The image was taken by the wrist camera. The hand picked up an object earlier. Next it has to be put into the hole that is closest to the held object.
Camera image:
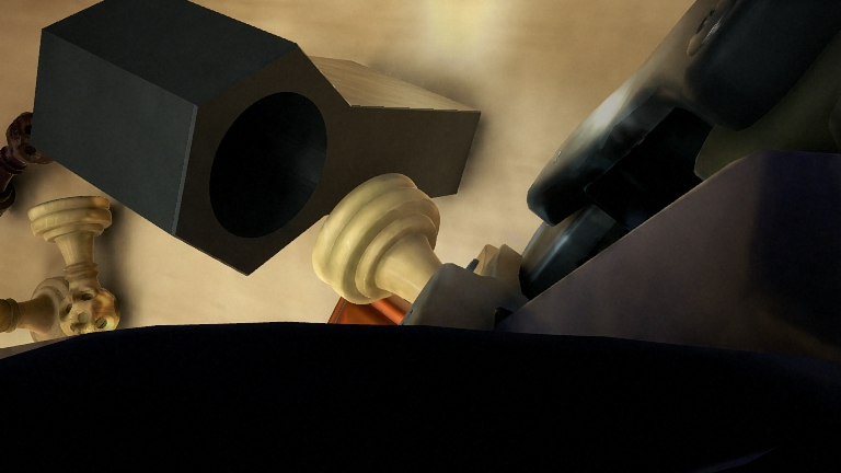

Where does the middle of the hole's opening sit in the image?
(272, 166)
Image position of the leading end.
(365, 228)
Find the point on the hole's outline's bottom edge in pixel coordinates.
(236, 235)
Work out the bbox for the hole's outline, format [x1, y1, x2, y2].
[209, 92, 326, 237]
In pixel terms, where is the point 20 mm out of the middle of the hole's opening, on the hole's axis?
(344, 204)
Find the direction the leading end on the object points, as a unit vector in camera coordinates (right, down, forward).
[-0.66, -0.57, 0.49]
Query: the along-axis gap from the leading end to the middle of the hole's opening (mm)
14.7
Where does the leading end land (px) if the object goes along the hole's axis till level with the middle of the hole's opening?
(316, 203)
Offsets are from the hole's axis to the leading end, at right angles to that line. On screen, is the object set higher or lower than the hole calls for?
lower
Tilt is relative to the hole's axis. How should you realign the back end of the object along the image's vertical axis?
Tilt it up
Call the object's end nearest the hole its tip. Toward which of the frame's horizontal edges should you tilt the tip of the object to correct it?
Toward the bottom edge
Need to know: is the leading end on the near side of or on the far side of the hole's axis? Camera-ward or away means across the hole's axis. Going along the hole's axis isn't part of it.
far side
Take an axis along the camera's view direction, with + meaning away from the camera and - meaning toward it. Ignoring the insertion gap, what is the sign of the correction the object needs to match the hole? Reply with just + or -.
-
